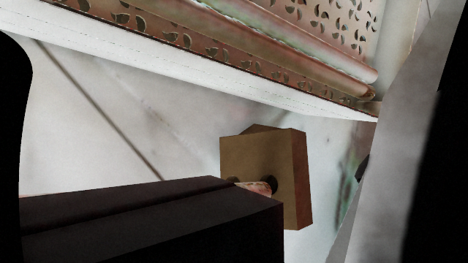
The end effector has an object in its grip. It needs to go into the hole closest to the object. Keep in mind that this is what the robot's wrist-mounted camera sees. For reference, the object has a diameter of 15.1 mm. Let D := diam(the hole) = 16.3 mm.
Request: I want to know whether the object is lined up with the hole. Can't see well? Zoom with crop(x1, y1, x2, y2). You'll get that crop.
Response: crop(220, 130, 320, 230)
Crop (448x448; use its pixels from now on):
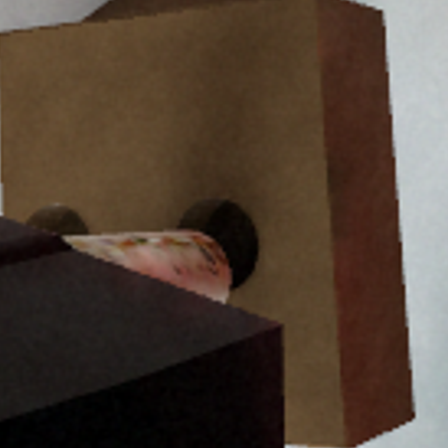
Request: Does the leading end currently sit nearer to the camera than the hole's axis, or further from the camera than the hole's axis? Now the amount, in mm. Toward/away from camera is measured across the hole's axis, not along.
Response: 1.5 mm further
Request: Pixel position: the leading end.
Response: (191, 275)
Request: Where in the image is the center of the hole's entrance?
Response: (215, 245)
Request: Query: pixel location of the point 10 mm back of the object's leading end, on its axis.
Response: (163, 279)
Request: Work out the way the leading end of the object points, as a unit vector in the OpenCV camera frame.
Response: [0.54, 0.12, 0.83]
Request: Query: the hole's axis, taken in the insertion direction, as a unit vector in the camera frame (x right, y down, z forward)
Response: [0.55, 0.12, 0.82]
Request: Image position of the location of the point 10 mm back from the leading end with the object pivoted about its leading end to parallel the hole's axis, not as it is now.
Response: (162, 279)
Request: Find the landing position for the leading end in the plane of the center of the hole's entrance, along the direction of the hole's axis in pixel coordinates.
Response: (211, 273)
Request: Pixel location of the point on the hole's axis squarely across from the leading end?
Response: (195, 246)
